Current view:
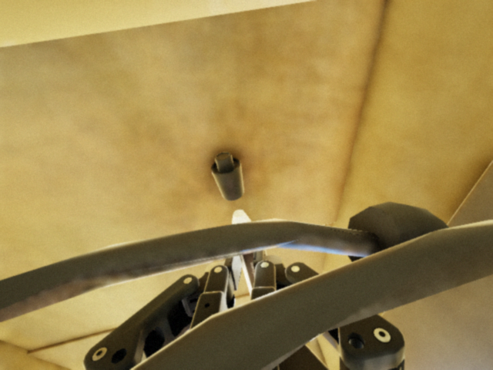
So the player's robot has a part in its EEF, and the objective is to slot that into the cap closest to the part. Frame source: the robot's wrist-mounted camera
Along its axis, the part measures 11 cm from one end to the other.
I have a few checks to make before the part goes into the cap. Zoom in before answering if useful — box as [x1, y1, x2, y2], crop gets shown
[180, 150, 280, 250]
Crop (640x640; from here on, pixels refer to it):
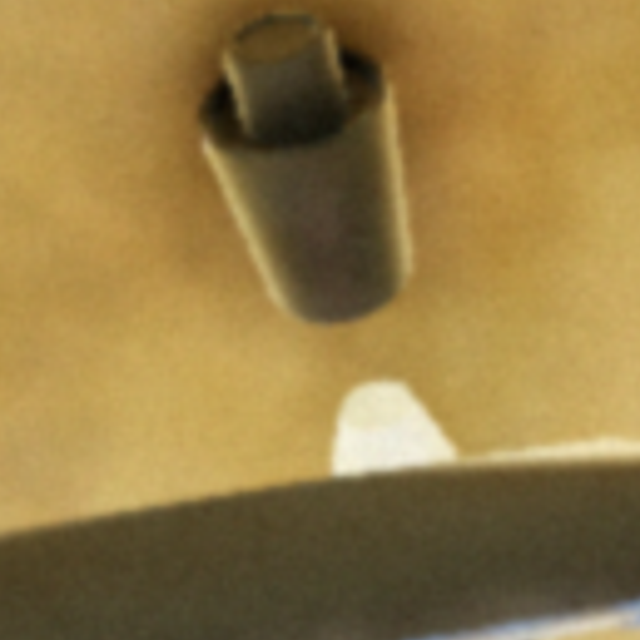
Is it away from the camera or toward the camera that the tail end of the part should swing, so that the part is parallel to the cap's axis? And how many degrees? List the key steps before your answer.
Leading end at [376, 406]
10 mm back along its center line: [393, 471]
If it were straight, that would be at [393, 466]
The difference has a component of 5.8 px toward the camera
At about 6.72 px/mm, that's 5.8 / 6.72 = 0.9 mm
Its tail end leans asin(0.9 / 10) = 5° that way, so its leading end points away from the camera
Answer: Away, 5°
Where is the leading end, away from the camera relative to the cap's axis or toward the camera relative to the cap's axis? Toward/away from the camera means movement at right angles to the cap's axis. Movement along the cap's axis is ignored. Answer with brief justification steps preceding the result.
Leading end at [376, 406], cap at [341, 275]
Gap along the axis ≈ 12.0 mm
Pushed straight in, it lands at [354, 326]
Its miss has a component of 53.5 px toward the camera
Scale that way ≈ 6.23 px/mm
Offset = 53.5 / 6.23 = 8.6 mm
Answer: Toward
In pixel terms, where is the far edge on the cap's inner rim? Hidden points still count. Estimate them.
[329, 234]
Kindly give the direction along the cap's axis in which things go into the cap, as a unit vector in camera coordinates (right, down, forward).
[-0.16, -0.77, -0.62]
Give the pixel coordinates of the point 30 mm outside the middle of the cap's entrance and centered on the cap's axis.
[391, 457]
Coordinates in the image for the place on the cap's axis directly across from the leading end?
[362, 353]
